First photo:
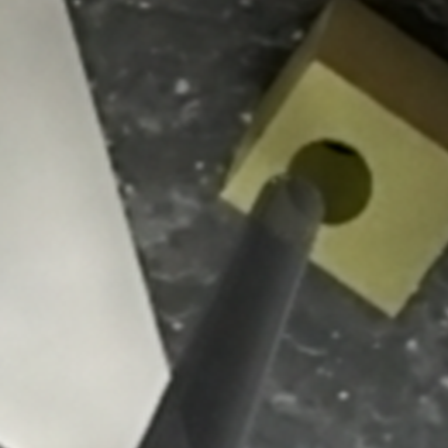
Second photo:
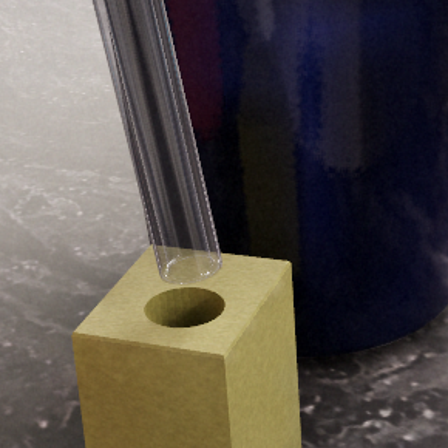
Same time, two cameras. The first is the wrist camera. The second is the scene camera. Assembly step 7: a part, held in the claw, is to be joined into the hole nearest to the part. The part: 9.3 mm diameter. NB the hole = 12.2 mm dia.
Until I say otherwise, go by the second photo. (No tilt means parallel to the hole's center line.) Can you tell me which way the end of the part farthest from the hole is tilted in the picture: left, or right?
Left

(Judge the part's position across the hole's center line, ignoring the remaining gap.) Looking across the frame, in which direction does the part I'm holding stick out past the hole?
To the right.

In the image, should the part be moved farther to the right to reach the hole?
No

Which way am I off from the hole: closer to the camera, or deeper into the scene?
Closer to the camera.

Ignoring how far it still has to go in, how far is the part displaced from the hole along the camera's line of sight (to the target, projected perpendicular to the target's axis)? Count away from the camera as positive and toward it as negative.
-4 mm
